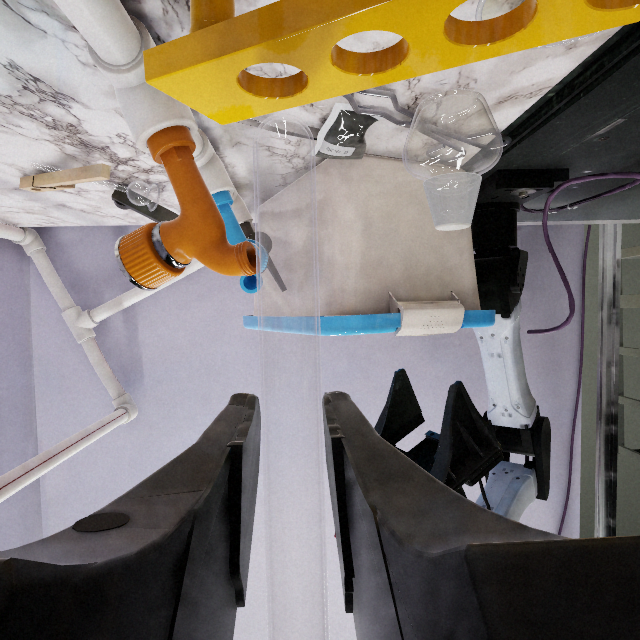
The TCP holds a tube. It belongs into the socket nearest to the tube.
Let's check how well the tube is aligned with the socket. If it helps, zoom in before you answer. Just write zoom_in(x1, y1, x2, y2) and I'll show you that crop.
zoom_in(110, 40, 450, 380)
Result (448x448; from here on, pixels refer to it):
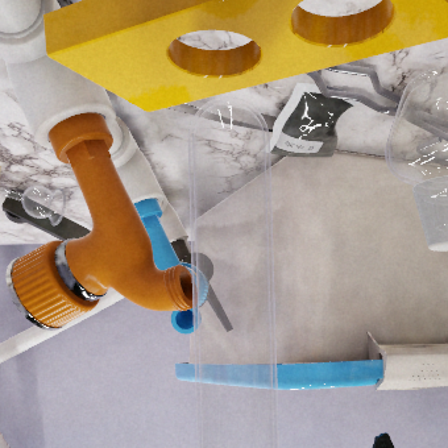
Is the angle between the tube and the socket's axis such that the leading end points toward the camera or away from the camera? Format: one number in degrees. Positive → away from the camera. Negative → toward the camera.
1
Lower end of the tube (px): (227, 100)
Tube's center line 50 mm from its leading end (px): (234, 309)
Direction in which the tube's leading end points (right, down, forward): [-0.03, -1.00, -0.01]
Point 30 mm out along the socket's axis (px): (218, 182)
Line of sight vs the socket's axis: 64°
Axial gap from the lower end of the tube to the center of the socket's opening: 10.5 mm
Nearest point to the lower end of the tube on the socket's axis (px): (216, 100)
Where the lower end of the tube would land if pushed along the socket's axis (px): (226, 55)
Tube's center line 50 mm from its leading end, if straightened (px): (234, 309)
